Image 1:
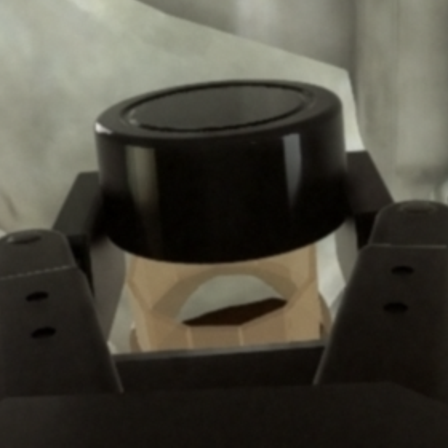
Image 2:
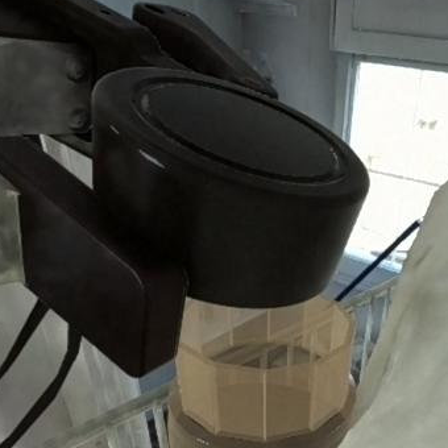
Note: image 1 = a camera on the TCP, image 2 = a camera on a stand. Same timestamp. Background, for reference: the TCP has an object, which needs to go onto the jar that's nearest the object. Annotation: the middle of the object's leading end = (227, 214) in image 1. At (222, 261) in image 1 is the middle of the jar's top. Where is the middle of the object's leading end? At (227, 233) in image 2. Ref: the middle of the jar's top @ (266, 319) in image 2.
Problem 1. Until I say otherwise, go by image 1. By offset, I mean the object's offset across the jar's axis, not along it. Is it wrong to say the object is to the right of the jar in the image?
No
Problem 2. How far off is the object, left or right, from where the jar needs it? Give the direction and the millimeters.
1.9 mm right
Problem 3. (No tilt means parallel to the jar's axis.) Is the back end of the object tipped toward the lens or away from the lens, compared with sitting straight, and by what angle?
Away from the lens, 17°
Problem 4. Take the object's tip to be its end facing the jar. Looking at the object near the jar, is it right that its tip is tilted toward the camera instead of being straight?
Yes
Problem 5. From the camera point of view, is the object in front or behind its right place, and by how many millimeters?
In front, 7.6 mm
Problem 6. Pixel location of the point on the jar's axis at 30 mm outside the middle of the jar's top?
(208, 134)
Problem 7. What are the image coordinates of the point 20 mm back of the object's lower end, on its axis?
(217, 107)
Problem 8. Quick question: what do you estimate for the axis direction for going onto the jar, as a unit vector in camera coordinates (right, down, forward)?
[0.09, 0.88, 0.47]
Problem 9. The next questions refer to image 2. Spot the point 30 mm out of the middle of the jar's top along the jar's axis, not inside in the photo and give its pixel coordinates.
(265, 171)
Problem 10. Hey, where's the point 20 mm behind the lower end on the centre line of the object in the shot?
(249, 130)
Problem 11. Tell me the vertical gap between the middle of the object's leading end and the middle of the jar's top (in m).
0.0173 m
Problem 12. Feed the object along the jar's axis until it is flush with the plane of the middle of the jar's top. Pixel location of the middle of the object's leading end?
(231, 311)
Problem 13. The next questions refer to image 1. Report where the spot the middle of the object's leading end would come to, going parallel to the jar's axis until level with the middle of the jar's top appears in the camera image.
(234, 286)
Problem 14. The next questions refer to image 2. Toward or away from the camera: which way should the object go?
Toward the camera
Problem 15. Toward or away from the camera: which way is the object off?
Away from the camera
